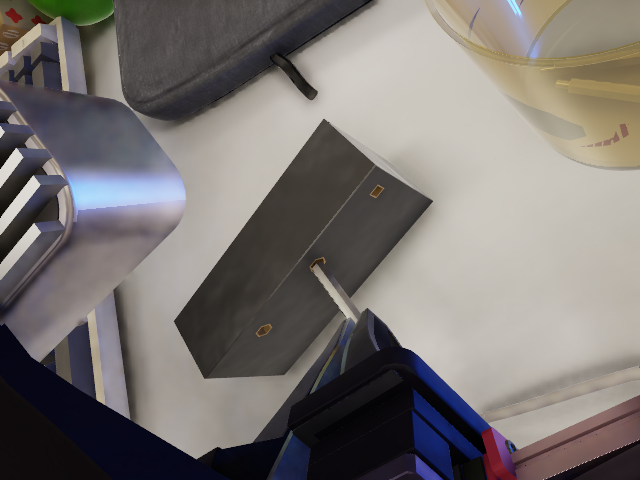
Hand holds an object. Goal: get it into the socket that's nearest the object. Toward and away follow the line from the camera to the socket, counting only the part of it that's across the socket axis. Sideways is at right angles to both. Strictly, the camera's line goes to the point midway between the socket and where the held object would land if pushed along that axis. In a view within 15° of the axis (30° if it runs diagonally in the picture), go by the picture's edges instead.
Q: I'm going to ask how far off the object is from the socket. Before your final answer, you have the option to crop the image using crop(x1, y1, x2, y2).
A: crop(290, 240, 390, 340)
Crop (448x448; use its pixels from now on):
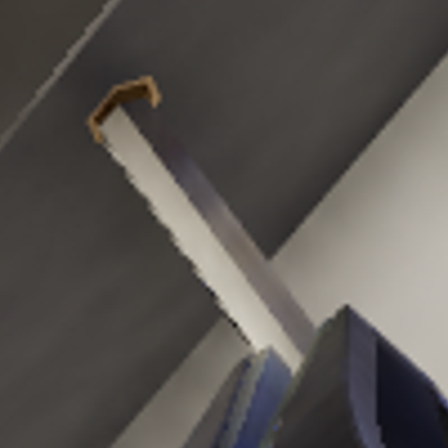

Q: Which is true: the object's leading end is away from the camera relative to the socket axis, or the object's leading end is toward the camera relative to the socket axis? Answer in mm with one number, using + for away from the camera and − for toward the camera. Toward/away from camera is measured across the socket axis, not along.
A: -3.0

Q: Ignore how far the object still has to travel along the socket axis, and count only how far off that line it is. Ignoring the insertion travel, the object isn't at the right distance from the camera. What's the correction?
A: Move it farther from the camera.

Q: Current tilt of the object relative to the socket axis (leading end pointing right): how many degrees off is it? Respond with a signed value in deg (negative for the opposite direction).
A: 3

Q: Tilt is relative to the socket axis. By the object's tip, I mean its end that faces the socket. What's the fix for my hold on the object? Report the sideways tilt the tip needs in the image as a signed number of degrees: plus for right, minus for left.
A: -3°
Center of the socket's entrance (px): (124, 109)
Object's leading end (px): (124, 119)
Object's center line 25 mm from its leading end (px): (289, 347)
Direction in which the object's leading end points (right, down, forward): [-0.51, -0.67, 0.54]
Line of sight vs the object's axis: 60°
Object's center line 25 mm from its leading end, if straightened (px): (302, 334)
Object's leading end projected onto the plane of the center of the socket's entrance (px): (107, 98)
